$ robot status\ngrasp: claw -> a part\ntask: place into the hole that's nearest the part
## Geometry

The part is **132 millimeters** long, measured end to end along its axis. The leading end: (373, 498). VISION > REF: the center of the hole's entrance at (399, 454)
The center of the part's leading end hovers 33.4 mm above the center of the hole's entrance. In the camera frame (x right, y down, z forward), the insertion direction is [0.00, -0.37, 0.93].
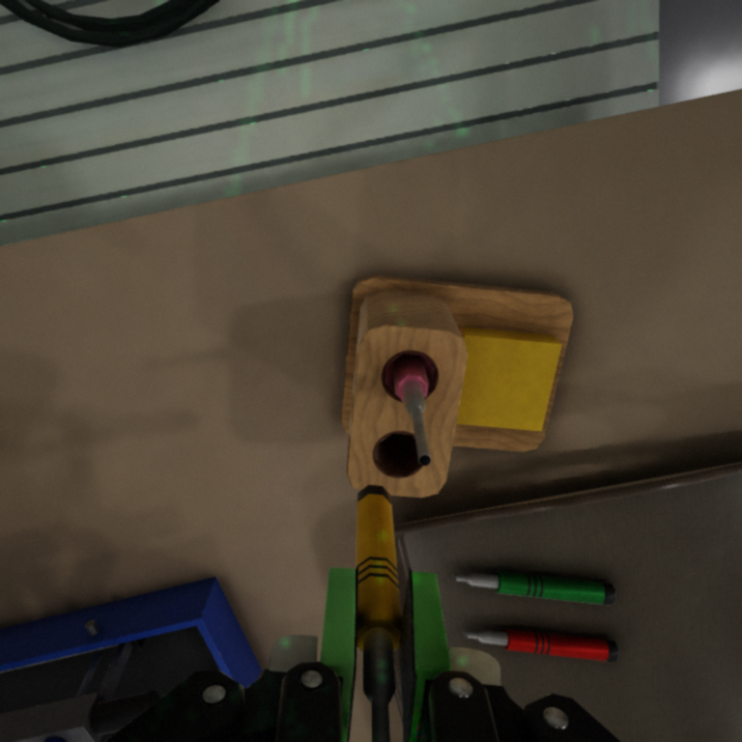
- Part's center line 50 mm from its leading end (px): (376, 580)
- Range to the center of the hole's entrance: 26.0 cm
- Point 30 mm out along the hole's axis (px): (403, 492)
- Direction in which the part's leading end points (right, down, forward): [-0.01, -0.29, 0.96]
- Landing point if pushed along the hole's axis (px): (373, 455)
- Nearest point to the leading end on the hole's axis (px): (403, 497)
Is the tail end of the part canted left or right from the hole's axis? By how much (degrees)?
Right, 1 degree
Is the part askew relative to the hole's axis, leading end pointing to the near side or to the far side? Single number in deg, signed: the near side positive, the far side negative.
-5
